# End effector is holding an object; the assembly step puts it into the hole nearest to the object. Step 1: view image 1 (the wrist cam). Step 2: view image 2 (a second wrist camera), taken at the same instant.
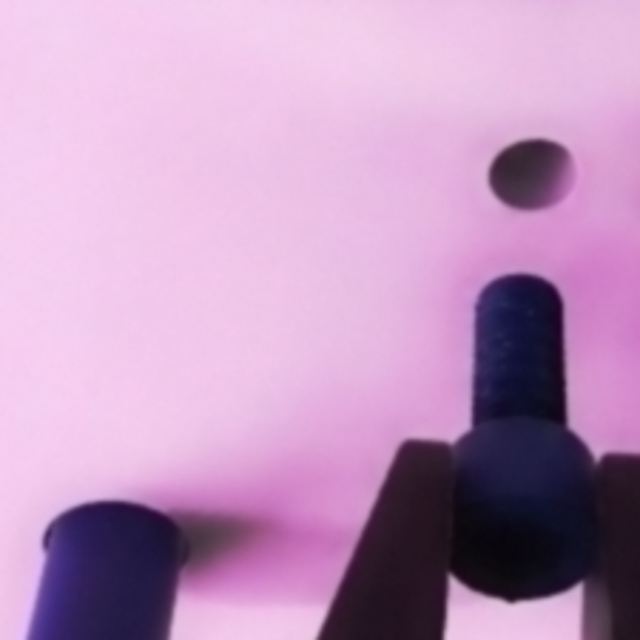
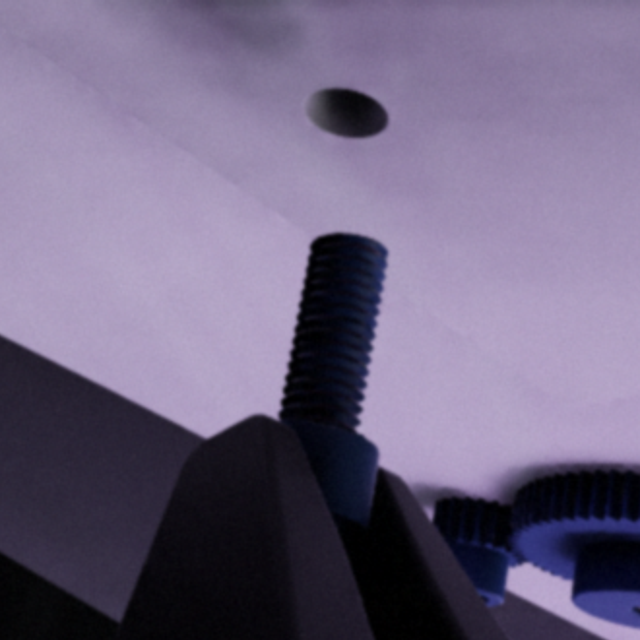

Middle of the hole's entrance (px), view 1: [534, 175]
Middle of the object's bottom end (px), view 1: [519, 302]
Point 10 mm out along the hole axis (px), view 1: [542, 242]
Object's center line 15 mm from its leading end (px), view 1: [519, 424]
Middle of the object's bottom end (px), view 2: [349, 249]
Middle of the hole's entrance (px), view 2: [345, 114]
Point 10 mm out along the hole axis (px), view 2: [326, 196]
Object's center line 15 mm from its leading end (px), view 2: [324, 390]
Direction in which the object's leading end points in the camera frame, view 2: [0.19, -0.93, 0.31]
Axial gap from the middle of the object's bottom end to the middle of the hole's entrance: 15.5 mm
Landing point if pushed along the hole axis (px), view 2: [377, 119]
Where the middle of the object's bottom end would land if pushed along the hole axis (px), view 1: [509, 194]

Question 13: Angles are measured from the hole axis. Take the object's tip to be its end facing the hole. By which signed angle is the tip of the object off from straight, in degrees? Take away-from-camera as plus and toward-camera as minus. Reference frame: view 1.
+2°

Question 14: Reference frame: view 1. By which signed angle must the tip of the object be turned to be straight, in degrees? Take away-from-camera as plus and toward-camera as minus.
-2°

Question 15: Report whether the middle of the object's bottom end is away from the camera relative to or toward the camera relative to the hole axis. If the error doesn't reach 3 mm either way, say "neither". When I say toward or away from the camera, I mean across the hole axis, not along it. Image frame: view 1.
neither

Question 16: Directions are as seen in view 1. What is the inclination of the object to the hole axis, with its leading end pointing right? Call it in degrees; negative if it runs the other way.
3

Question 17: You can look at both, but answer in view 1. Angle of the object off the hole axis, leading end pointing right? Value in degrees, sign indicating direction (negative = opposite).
3

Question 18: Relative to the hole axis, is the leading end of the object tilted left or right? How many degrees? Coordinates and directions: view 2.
2 degrees left

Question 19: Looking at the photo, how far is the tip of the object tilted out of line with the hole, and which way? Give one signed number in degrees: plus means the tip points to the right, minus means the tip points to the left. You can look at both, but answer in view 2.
-2°
